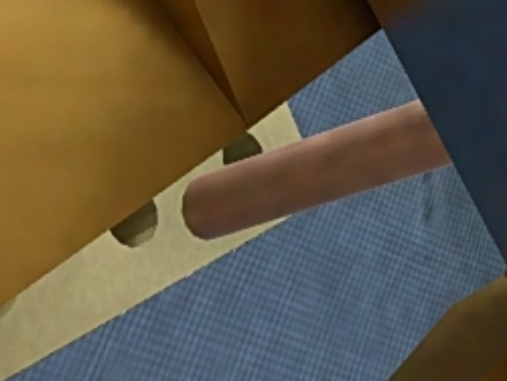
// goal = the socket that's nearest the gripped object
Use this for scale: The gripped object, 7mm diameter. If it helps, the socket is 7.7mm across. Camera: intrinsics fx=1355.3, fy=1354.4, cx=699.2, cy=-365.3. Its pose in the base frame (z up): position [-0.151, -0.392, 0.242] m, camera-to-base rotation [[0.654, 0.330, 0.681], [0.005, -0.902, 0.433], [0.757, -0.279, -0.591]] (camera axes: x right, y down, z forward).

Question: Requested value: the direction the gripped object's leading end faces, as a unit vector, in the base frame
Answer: [-0.12, -0.18, -0.98]

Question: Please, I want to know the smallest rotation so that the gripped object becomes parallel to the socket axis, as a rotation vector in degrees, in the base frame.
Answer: [-10, 6, 0]

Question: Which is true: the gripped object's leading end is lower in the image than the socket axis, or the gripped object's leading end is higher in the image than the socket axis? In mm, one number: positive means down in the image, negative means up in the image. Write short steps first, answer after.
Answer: Leading end at (204, 207), socket at (131, 213)
Gap along the axis ≈ 9.9 mm
Pushed straight in, it lands at (138, 242)
Its miss has a component of 28.9 px down in the image
Scale that way ≈ 9.16 px/mm
Offset = 28.9 / 9.16 = 3.2 mm
Answer: 3.2

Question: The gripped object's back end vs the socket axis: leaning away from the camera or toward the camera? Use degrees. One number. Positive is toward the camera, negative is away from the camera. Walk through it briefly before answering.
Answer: Leading end at (204, 207)
20 mm back along its center line: (332, 165)
If it were straight, that would be at (345, 133)
The difference has a component of 21.0 px toward the camera
At about 6.1 px/mm, that's 21.0 / 6.1 = 3.4 mm
Its back end leans asin(3.4 / 20) = 10° that way, so its leading end points away from the camera
Answer: 10

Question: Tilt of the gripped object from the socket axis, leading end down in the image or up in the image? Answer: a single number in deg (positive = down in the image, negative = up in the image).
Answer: -6

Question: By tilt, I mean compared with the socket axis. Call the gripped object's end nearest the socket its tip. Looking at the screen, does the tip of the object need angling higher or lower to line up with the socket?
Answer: Lower

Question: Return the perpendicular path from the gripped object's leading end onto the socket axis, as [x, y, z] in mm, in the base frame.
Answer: [-0.9, 3.0, -0.9]

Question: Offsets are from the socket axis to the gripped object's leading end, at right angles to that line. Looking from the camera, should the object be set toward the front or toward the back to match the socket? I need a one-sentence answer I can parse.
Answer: It should be set toward the back.
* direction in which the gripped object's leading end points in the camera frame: [-0.82, 0.40, 0.42]
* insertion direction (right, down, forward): [-0.84, 0.49, 0.24]
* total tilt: 12 degrees
